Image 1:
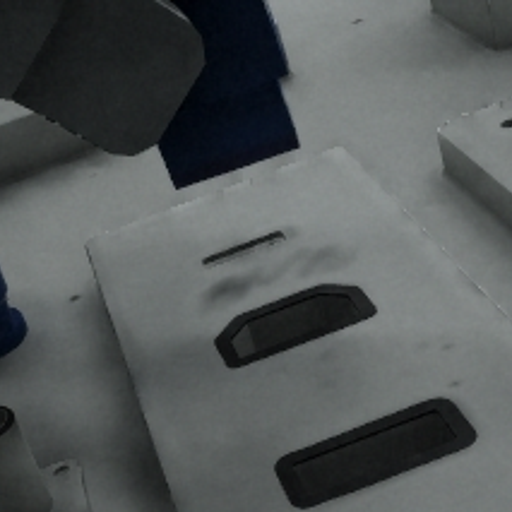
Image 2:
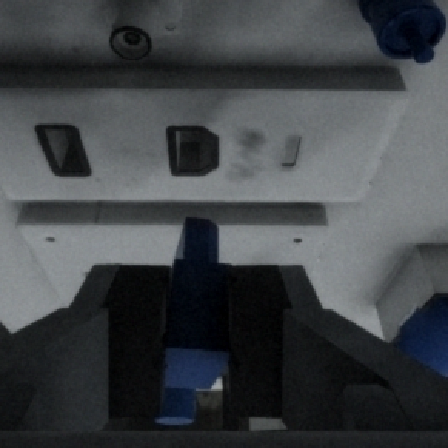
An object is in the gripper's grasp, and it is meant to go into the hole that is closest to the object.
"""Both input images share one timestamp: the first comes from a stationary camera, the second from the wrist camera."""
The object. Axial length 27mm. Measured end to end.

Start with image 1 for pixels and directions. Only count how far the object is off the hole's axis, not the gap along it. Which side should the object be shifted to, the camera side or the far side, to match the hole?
The camera side, 2 mm.
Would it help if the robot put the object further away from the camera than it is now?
No
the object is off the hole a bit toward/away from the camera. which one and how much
away, 2 mm
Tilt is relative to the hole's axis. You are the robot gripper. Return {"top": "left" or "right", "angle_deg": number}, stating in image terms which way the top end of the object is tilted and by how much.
{"top": "left", "angle_deg": 3}
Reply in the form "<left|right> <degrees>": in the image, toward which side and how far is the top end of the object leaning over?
left 3
